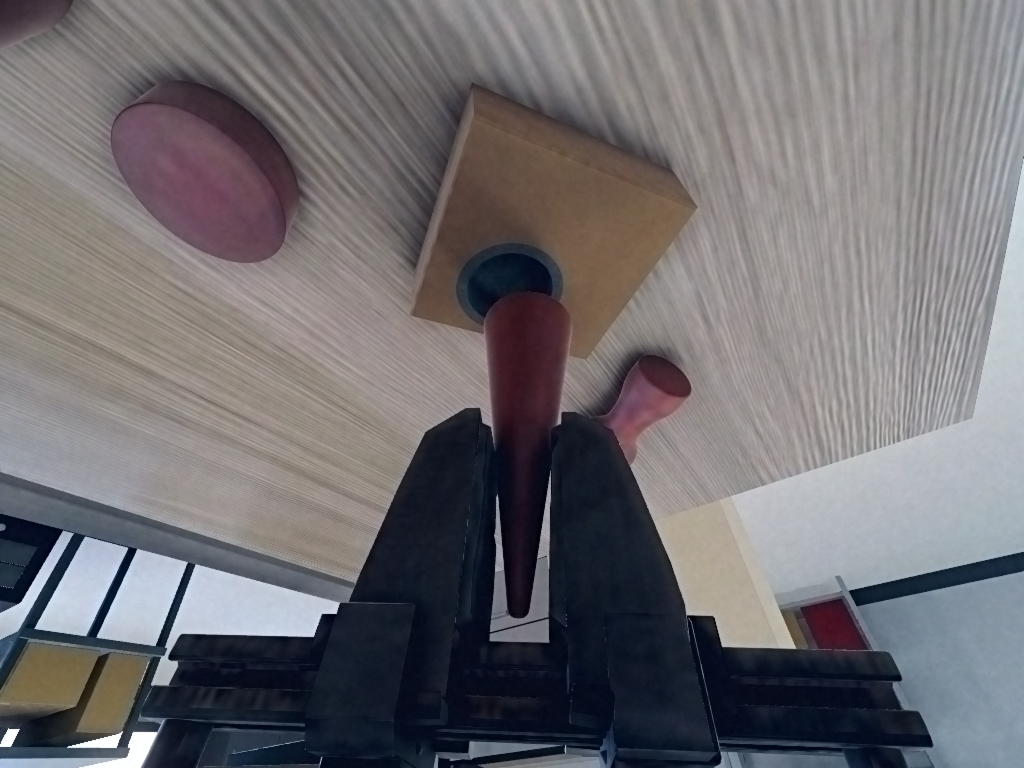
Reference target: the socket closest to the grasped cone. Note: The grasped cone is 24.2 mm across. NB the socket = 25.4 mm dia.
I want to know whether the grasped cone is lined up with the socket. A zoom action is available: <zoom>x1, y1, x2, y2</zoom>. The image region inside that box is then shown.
<zoom>270, 140, 850, 720</zoom>
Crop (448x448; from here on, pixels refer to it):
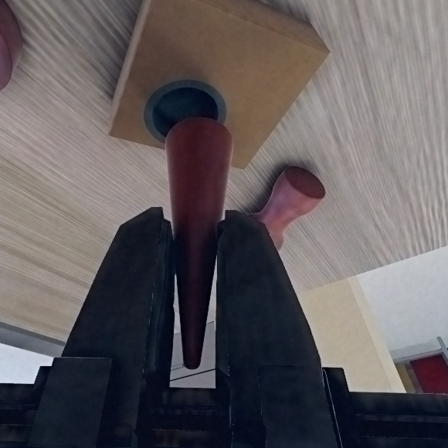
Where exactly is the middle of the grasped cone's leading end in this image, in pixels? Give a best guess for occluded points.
[199, 145]
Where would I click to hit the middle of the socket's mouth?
[185, 116]
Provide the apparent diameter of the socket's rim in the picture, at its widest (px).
66 px
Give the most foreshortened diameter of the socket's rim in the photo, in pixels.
54 px
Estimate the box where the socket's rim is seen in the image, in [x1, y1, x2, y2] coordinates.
[152, 87, 218, 141]
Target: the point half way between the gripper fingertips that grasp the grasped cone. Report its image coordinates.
[195, 237]
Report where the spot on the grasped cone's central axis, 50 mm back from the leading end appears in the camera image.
[196, 265]
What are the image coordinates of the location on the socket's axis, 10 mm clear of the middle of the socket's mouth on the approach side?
[187, 133]
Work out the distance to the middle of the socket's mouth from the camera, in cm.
14.0 cm
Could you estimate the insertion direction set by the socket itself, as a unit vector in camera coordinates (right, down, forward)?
[-0.08, -0.75, 0.66]
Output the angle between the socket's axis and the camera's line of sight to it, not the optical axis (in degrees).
37.4 degrees
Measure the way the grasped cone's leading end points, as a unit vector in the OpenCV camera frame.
[0.04, -0.70, 0.71]
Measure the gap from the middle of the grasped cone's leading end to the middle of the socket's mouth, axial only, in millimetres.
16.2 mm
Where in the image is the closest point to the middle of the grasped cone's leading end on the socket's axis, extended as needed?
[188, 144]
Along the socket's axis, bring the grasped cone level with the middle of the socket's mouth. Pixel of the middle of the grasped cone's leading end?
[195, 117]
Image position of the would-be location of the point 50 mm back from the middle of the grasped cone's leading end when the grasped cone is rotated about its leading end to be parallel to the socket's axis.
[217, 272]
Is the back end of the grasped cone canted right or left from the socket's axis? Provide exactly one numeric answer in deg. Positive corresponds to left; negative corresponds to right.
6.0
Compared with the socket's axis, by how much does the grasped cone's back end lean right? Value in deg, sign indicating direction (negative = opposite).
-6.0
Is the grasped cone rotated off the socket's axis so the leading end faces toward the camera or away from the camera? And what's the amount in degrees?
Away, 4.7 degrees
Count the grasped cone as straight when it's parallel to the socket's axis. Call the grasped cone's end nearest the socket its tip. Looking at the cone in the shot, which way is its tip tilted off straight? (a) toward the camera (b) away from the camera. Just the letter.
b
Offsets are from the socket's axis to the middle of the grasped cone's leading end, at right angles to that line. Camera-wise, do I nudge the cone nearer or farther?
nearer
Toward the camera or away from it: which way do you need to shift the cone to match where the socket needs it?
Toward
